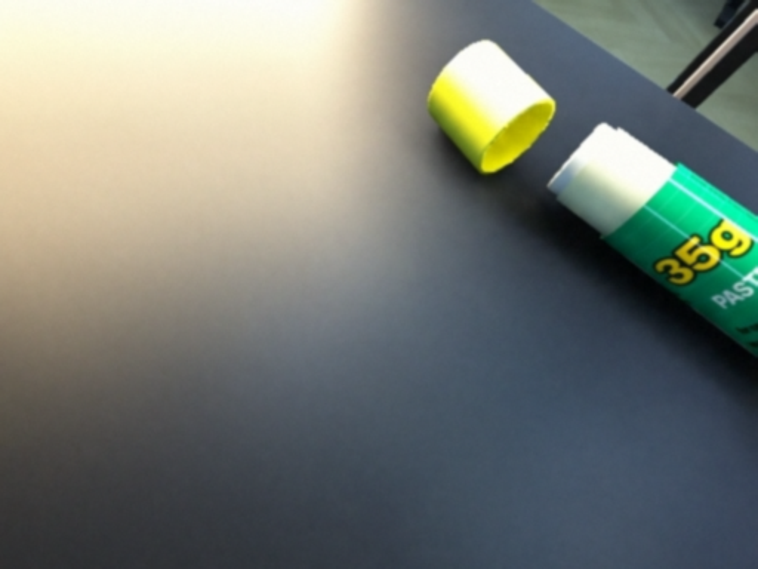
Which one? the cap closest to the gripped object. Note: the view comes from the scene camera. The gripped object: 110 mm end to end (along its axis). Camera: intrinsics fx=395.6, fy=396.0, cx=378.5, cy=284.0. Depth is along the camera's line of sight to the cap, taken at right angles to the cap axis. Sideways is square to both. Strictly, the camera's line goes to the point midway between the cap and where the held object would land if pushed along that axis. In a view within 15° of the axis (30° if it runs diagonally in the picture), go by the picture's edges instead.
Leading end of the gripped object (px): (573, 155)
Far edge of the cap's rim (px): (526, 148)
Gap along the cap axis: 14.4 mm

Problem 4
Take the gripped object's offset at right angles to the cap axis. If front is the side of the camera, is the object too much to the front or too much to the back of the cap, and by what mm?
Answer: Too much to the back, 10.3 mm.

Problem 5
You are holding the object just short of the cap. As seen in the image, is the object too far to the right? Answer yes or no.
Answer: Yes

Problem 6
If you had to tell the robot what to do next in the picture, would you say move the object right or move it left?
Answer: I'd say move it left.
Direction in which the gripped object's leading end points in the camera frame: [-0.73, -0.66, 0.18]
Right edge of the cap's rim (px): (551, 104)
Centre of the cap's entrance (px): (516, 139)
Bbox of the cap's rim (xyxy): [481, 102, 551, 171]

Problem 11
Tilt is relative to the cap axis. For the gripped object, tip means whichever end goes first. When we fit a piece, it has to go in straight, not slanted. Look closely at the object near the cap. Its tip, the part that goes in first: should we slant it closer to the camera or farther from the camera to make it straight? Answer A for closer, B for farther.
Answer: B

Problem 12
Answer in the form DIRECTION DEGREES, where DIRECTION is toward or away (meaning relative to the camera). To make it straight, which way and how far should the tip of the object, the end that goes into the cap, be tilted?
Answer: away 11

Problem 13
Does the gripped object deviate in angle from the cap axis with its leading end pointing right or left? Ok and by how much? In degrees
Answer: Left, 8 deg
